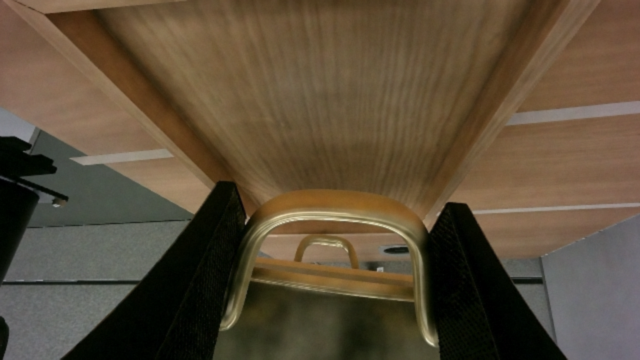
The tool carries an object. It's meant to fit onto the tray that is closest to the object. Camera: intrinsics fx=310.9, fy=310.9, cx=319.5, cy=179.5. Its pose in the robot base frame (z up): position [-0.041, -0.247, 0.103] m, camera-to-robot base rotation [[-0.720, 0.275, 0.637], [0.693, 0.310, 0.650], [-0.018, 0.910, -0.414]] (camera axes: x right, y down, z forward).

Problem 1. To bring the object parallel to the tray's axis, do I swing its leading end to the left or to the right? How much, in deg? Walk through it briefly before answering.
Leading end at [332, 224]
50 mm back along its center line: [323, 316]
If it were straight, that would be at [332, 318]
The difference has a component of 9.4 px to the left
At about 1.89 px/mm, that's 9.4 / 1.89 = 5.0 mm
Its back end leans asin(5.0 / 50) = 6° that way, so its leading end points to the right
=> Left, 6°
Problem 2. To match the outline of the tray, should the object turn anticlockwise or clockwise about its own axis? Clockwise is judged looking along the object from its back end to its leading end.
Anticlockwise
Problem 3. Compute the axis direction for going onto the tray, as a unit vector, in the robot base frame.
[0.00, 0.00, -1.00]
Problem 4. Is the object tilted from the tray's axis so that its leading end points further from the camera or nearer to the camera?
Nearer
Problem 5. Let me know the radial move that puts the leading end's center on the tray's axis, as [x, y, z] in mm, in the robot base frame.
[0.1, -2.1, 0.0]
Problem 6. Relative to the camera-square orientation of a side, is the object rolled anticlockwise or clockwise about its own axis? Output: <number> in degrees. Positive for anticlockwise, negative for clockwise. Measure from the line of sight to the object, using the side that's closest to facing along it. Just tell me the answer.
-2
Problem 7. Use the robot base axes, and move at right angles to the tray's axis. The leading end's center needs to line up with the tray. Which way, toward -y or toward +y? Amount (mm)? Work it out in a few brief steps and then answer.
Move to the right ≈ -1.4 mm, along [-0.74, 0.67, 0.00]
Move further from the camera ≈ -1.5 mm, along [0.67, 0.74, 0.00]
y: -1.4 × 0.67 + -1.5 × 0.74 = -2.0 mm
=> -y, 2.0 mm
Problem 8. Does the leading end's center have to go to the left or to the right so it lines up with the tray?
Left
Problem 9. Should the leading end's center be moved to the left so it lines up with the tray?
Yes
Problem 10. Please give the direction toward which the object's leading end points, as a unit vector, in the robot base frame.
[-0.20, -0.07, -0.98]
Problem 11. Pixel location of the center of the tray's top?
[330, 182]
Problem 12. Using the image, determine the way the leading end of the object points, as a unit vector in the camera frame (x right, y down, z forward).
[0.11, -0.97, 0.23]
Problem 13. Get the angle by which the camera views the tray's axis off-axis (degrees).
66°
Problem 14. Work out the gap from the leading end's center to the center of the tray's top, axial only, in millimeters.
25.7 mm
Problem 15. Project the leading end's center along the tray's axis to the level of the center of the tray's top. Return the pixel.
[332, 183]
